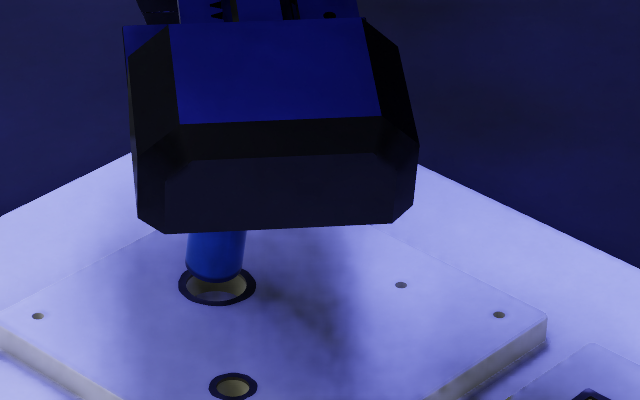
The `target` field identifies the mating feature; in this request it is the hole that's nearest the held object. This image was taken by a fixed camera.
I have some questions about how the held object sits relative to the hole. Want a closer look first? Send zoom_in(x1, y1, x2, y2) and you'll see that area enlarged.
zoom_in(140, 200, 290, 350)
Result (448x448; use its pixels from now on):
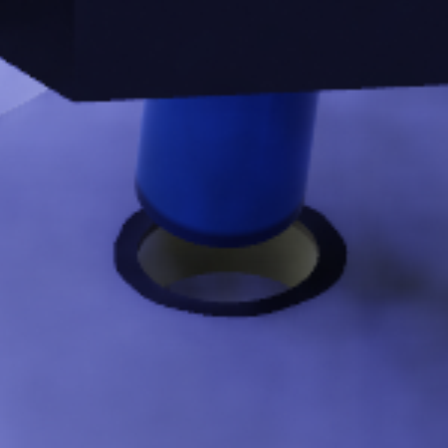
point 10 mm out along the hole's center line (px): (228, 162)
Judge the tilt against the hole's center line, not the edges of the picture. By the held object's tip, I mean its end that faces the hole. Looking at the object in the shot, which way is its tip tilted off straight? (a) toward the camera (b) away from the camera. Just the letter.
b
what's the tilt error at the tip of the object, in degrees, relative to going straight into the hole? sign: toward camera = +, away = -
-12°
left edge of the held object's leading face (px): (133, 184)
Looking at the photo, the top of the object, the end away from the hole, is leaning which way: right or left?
right
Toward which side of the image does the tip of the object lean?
Left
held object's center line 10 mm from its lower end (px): (229, 113)
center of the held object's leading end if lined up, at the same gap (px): (228, 163)
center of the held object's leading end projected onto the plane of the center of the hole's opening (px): (218, 279)
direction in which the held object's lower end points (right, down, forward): [-0.12, 0.72, 0.68]
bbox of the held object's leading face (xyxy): [133, 129, 304, 251]
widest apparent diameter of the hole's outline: 181 px
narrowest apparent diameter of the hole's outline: 100 px
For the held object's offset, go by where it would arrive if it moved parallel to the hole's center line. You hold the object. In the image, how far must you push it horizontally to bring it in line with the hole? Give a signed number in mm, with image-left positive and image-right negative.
-0.8 mm
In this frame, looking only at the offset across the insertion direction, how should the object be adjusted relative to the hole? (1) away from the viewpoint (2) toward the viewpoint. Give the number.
1
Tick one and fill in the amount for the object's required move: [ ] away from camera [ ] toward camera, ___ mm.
Away from camera, 4.7 mm
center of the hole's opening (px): (228, 251)
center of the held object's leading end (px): (219, 190)
